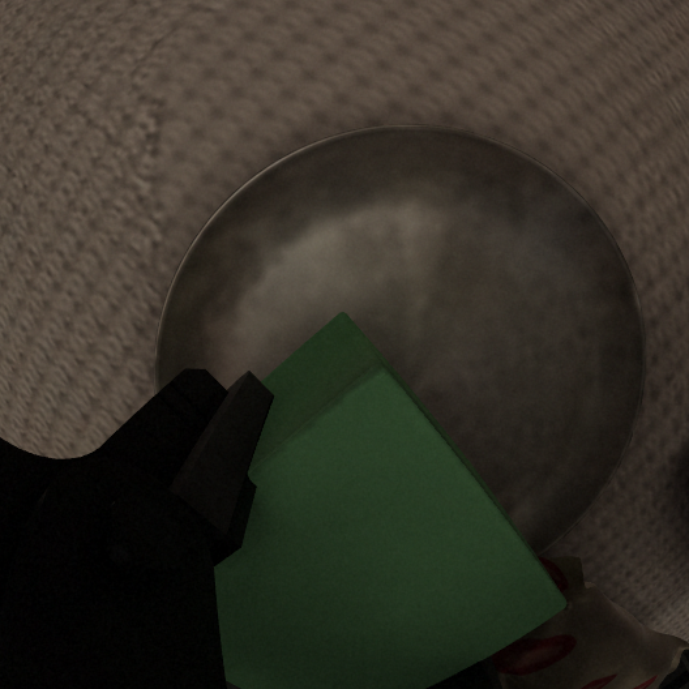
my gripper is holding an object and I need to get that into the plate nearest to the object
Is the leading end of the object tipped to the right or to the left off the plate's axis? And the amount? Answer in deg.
left, 4 deg

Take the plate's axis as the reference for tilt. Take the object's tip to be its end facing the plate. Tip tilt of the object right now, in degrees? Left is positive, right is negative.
+4°

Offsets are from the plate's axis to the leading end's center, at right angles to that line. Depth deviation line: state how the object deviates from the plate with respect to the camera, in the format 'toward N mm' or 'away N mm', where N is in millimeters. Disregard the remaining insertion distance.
away 3.9 mm

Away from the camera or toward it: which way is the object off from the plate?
away

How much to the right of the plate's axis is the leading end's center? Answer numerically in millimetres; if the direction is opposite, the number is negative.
-23.6

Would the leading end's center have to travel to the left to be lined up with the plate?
no

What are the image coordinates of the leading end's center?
(332, 458)

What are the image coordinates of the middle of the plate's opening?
(423, 413)

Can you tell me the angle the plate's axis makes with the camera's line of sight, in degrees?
25 deg

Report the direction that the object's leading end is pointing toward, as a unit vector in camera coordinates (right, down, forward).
[-0.04, -0.36, 0.93]

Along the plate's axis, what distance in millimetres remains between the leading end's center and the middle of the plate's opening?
7.5 mm

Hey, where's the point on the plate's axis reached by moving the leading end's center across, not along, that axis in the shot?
(429, 426)

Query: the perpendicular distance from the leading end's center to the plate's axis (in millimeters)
24.0 mm
